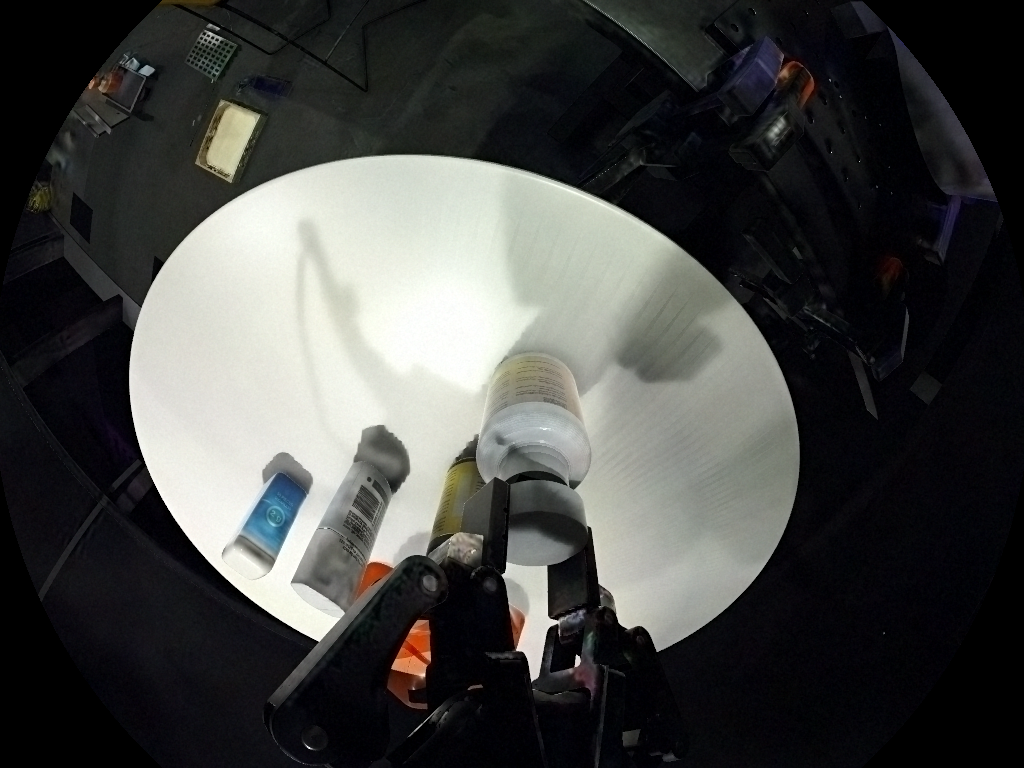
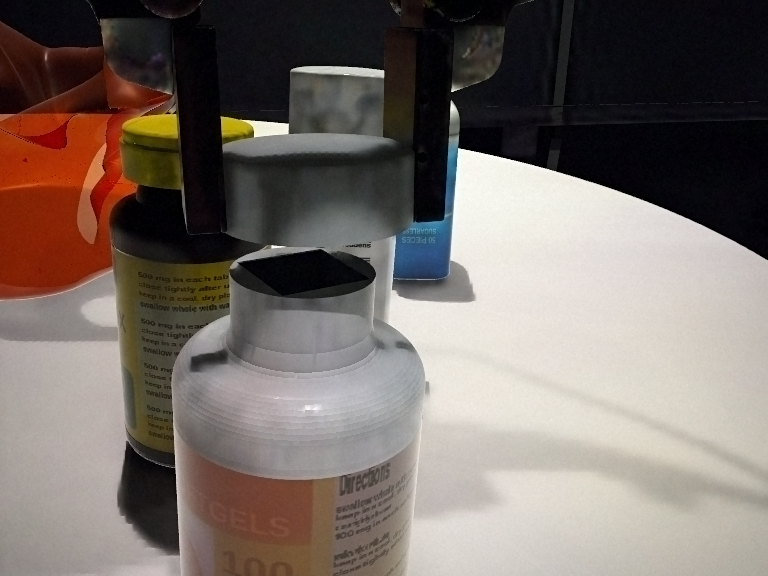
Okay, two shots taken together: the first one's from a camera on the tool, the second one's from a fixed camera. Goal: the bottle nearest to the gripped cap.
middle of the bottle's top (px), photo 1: [534, 496]
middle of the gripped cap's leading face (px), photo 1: [535, 512]
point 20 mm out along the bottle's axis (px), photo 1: [534, 533]
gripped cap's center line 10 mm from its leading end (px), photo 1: [535, 532]
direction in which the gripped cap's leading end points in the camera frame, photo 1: [0.03, -0.53, 0.85]
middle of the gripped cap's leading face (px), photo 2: [317, 219]
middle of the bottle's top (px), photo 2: [303, 270]
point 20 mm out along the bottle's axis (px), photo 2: [305, 177]
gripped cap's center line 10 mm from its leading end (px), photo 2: [315, 170]
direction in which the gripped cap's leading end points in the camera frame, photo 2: [0.00, 0.94, 0.34]
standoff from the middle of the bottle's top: 12 mm
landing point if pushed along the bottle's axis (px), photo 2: [315, 274]
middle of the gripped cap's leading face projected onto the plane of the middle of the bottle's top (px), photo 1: [535, 491]

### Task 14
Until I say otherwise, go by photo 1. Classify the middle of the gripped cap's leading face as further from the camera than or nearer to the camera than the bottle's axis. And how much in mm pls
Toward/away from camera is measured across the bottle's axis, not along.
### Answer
nearer, 3 mm

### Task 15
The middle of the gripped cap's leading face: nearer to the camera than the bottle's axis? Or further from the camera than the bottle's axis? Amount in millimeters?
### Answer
nearer, 3 mm

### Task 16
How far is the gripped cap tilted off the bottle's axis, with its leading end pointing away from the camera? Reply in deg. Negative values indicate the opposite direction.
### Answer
-4
